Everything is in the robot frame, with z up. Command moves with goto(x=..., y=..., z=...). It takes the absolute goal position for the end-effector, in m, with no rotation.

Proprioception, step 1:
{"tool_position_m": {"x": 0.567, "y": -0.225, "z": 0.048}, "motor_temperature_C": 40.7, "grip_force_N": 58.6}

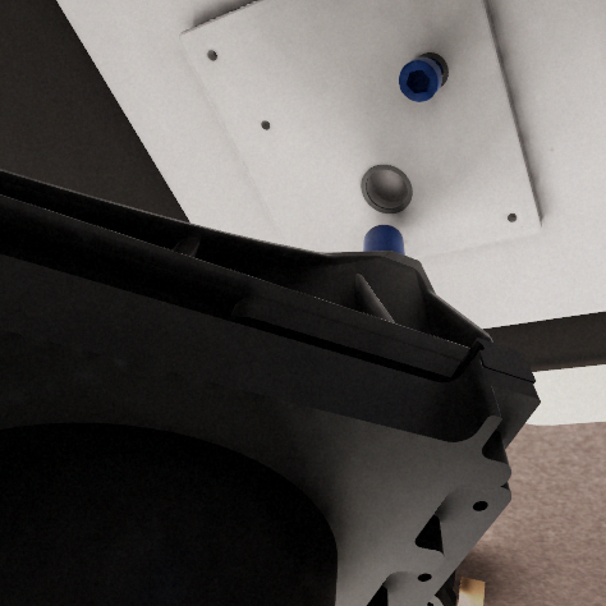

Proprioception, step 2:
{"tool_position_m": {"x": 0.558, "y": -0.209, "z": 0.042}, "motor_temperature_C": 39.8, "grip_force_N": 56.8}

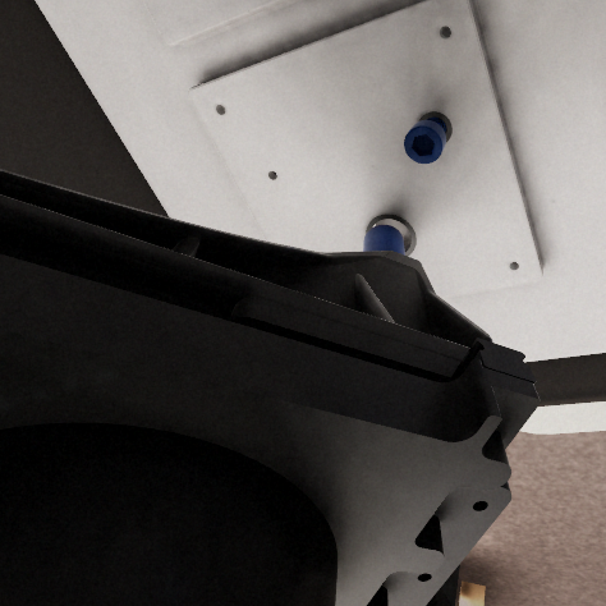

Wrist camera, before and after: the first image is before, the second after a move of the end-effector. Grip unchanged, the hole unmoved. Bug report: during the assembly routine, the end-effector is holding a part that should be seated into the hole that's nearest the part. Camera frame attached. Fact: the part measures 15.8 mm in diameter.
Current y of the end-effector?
-0.209 m
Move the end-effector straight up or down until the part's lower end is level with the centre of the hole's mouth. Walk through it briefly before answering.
Now at {"x": 0.558, "y": -0.209, "z": 0.042}
Move by {"x": 0.000, "y": 0.000, "z": -0.005}
x: 0.558 + 0.000 = 0.558
y: -0.209 + 0.000 = -0.209
z: 0.042 - 0.005 = 0.037
Answer: goto(x=0.558, y=-0.209, z=0.037)
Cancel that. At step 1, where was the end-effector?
{"x": 0.567, "y": -0.225, "z": 0.048}
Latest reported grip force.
56.8 N
